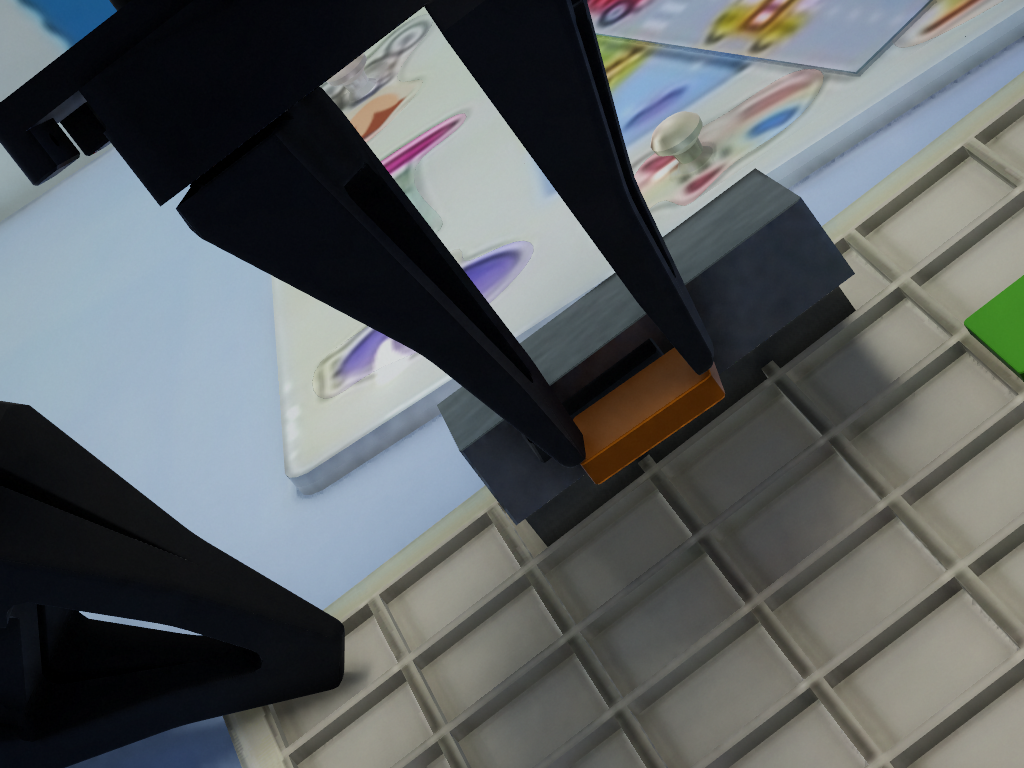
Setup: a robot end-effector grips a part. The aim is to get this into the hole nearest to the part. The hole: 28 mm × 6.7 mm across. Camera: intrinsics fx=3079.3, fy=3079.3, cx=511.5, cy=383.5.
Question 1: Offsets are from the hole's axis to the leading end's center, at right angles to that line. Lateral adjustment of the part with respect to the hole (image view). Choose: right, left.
Left

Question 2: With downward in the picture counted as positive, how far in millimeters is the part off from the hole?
-3.4 mm

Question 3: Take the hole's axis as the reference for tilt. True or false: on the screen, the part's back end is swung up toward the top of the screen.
False

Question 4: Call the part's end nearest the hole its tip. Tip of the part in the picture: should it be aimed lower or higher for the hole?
lower

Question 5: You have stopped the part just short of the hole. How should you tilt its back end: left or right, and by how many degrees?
Right, 5.1°
